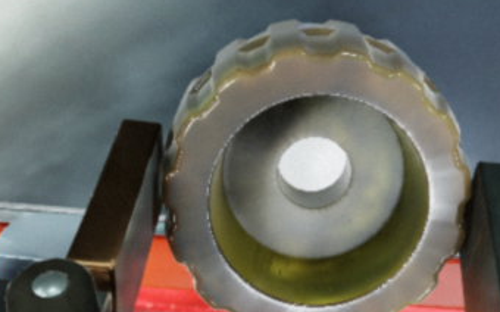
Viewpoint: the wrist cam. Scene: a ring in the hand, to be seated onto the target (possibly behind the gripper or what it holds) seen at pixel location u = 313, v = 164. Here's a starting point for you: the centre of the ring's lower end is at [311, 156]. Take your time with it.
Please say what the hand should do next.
Swing the ring's tail end 4° toward the top of the picture, pivoting on its leading end. Shift the ring 2.4 mm toward the bottom of the picture. Then guide it straight on.
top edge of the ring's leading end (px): [310, 17]
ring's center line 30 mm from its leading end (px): [319, 200]
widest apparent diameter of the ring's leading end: 278 px
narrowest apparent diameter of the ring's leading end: 266 px
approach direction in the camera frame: [-0.12, -0.12, 0.99]
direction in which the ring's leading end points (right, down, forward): [-0.11, -0.19, 0.97]
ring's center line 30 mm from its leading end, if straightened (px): [320, 188]
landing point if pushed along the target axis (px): [310, 154]
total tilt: 4°
